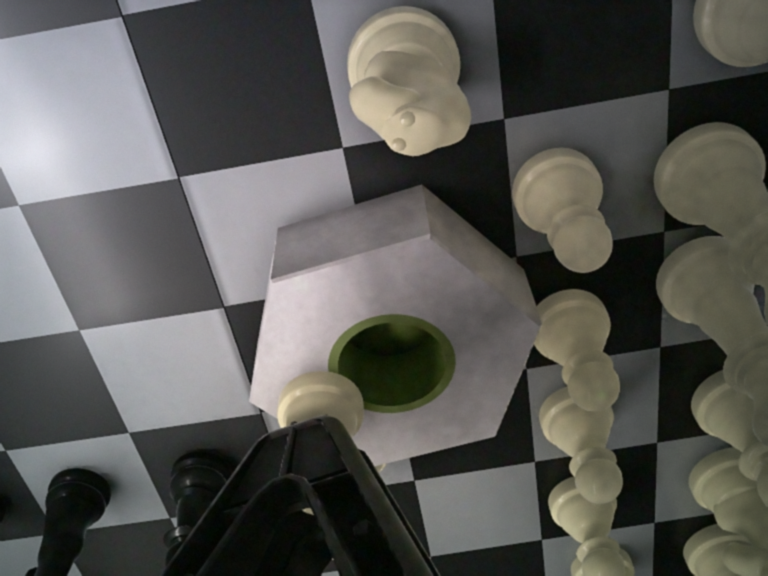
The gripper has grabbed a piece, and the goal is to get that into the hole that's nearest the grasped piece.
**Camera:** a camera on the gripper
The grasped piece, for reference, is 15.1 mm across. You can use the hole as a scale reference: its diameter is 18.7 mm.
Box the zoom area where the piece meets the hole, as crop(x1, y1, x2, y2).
crop(130, 166, 540, 576)
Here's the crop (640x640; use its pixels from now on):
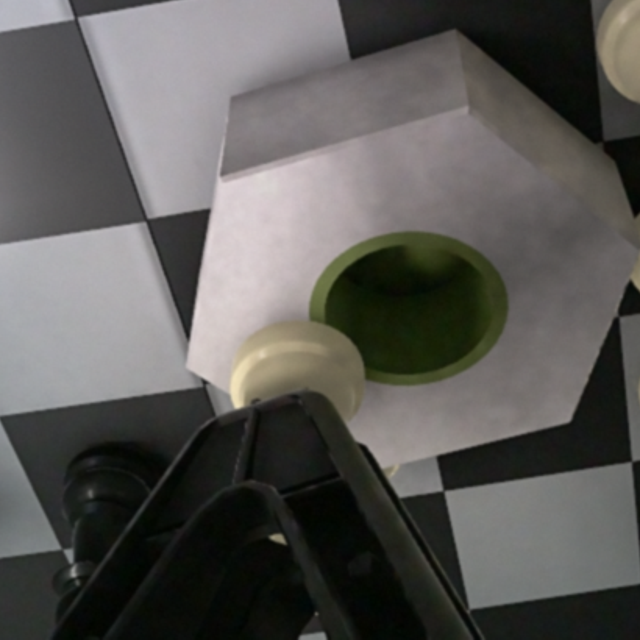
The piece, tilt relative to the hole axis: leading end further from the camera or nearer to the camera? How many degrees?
0°
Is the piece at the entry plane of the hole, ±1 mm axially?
yes
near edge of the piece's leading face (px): (295, 318)
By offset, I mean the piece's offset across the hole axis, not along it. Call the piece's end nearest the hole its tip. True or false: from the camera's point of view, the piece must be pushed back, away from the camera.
False
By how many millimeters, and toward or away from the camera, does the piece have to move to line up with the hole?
8.2 mm toward the camera.
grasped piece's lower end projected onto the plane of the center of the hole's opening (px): (298, 369)
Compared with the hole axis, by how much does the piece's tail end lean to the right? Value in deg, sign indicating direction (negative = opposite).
0
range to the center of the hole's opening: 14.0 cm
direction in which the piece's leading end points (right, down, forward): [-0.04, -0.56, 0.83]
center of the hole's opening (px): (408, 312)
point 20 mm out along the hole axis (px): (418, 442)
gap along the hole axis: 0.0 mm
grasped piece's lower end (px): (298, 369)
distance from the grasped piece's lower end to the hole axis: 15.0 mm
